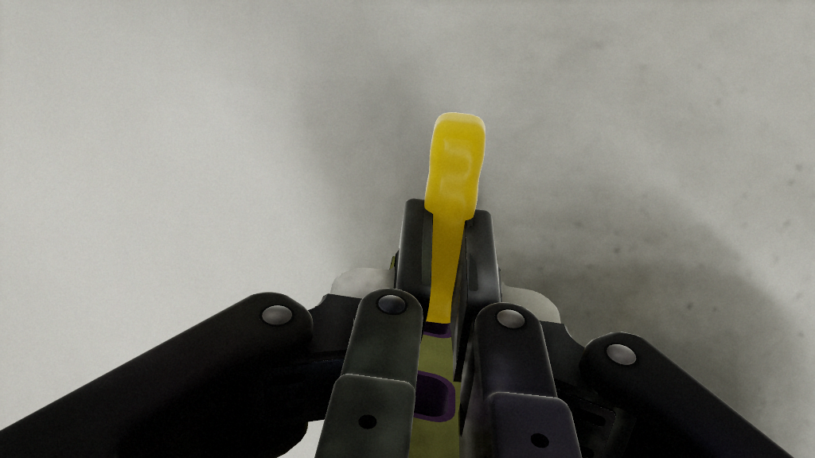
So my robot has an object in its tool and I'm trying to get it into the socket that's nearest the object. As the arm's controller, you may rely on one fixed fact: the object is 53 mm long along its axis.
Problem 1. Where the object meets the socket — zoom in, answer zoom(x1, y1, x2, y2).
zoom(260, 110, 590, 440)
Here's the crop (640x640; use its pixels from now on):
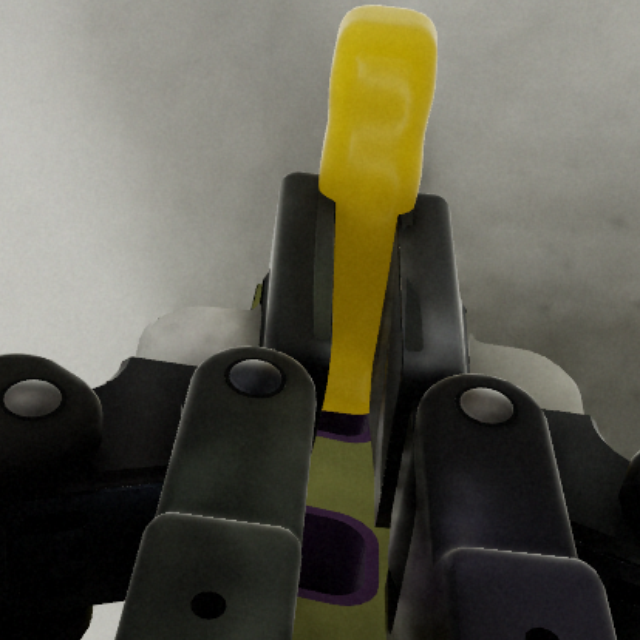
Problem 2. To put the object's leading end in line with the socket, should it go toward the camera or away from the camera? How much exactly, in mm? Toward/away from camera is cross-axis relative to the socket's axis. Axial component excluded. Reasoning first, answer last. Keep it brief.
Leading end at (339, 395), socket at (302, 548)
Gap along the axis ≈ 22.1 mm
Pushed straight in, it lands at (304, 534)
Its miss has a component of 14.3 px away from the camera
Scale that way ≈ 4.22 px/mm
Offset = 14.3 / 4.22 = 3.4 mm
So: Toward, 3.4 mm
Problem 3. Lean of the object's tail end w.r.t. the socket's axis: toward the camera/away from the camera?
Toward
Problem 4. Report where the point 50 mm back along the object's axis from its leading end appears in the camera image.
(386, 39)
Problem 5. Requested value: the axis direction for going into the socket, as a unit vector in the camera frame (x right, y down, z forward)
[-0.20, 0.91, 0.36]
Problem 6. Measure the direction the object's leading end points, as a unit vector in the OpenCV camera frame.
[-0.08, 0.86, 0.50]
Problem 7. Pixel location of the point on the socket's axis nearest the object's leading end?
(338, 408)
